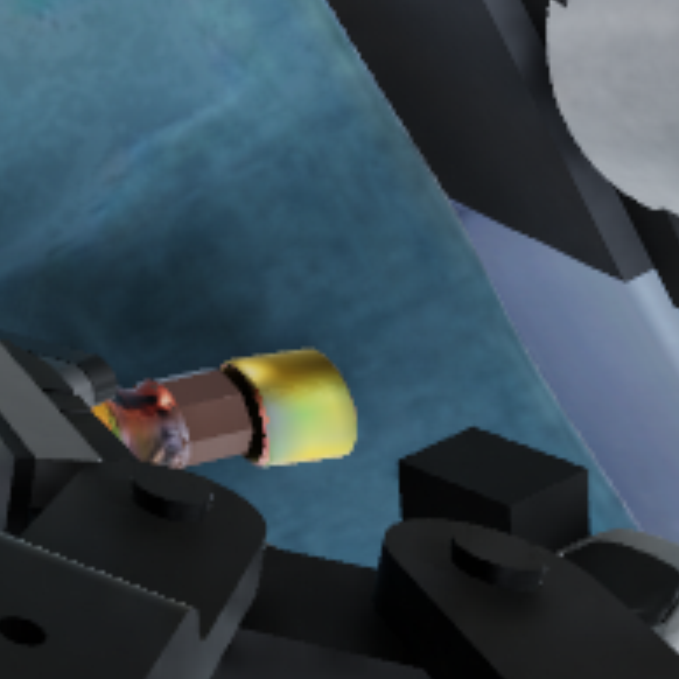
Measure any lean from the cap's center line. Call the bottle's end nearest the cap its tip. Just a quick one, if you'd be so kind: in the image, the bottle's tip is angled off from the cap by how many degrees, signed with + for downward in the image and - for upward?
-4°
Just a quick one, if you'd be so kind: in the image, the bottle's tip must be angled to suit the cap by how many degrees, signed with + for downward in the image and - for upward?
+4°
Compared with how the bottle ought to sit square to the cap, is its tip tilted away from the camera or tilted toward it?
Away from the camera
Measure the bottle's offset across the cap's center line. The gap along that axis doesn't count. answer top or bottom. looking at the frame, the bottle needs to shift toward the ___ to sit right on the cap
bottom
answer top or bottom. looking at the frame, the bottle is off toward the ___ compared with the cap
top
